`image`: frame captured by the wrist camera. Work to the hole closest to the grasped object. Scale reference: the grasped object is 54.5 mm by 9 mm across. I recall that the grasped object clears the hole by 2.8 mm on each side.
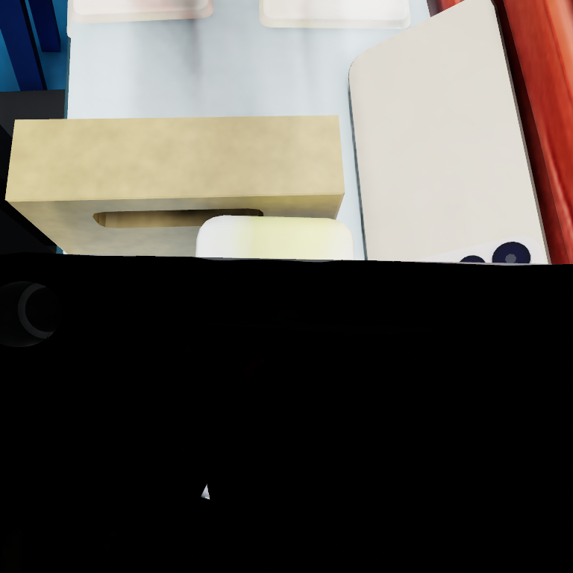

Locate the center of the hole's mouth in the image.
[180, 218]

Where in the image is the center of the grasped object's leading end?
[276, 218]

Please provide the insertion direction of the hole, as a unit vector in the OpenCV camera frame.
[-0.04, -0.96, 0.27]

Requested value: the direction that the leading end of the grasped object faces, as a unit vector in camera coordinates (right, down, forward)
[0.01, -0.96, 0.28]

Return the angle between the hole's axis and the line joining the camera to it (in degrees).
66.2°

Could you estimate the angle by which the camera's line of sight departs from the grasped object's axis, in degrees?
65.7°

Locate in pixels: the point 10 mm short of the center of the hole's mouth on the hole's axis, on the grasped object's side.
[179, 244]

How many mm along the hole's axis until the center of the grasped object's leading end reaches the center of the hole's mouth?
2.9 mm

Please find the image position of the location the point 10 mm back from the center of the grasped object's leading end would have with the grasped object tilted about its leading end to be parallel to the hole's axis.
[277, 245]

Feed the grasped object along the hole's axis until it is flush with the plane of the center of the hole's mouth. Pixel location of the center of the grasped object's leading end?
[276, 211]

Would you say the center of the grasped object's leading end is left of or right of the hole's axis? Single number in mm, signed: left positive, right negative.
-34.1

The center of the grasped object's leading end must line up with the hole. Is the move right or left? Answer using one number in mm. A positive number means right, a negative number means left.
-34.1

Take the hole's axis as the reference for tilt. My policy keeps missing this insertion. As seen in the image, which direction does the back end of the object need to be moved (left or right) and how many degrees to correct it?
Right, 3.1 degrees

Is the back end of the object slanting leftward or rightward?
It slants leftward.

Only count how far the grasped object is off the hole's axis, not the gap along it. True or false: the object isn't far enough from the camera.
True

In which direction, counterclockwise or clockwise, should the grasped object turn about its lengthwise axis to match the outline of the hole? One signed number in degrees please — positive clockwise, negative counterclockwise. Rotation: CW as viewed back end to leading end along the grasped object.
-0.5
